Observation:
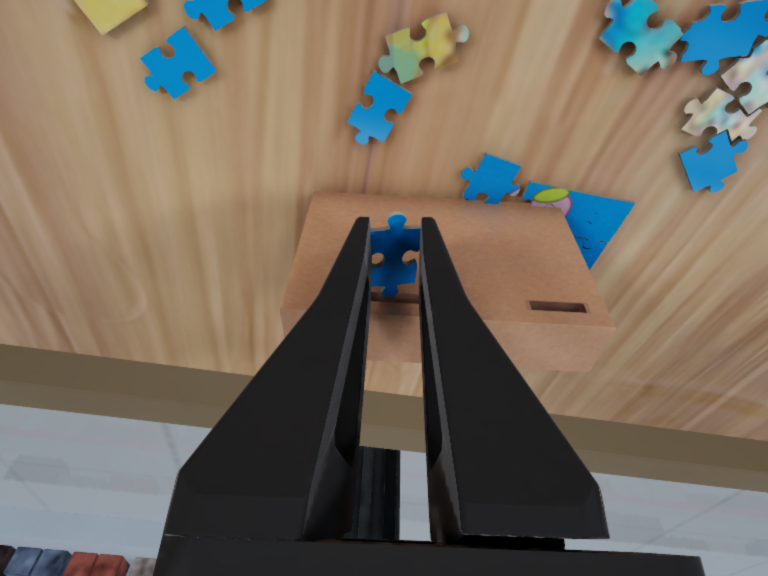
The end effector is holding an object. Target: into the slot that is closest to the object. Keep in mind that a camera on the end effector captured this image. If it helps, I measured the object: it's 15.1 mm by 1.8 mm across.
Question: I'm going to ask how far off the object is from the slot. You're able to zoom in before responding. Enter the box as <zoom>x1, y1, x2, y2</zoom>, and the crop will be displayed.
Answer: <zoom>330, 190, 460, 320</zoom>
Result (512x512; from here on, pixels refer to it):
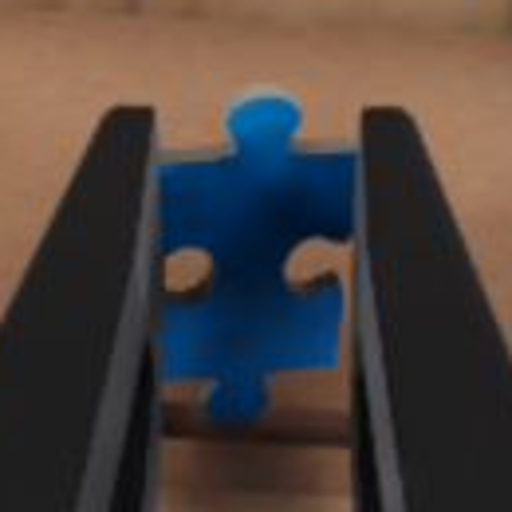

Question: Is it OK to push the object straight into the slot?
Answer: Not yet. Roll the object 13° clockwise, as seen from its rear end. Shift the object 2.7 mm right. Then push it straight in.

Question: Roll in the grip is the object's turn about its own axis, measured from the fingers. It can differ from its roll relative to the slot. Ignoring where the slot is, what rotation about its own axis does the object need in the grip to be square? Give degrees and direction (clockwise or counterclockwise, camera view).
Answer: 14° clockwise

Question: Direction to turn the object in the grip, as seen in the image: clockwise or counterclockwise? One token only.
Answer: clockwise

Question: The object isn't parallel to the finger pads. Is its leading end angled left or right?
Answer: Left

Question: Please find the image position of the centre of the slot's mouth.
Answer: x=266, y=425

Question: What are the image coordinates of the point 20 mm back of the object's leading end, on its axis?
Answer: x=252, y=209

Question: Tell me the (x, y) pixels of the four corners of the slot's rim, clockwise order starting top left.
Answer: x=158, y=401, x=374, y=413, x=375, y=449, x=156, y=437

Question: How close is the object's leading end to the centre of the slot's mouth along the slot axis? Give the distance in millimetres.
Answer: 1.1 mm

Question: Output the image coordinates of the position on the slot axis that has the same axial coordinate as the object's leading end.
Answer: x=267, y=415

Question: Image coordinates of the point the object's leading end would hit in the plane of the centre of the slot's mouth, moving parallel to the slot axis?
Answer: x=232, y=423

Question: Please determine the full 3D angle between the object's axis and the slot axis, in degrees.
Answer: 2
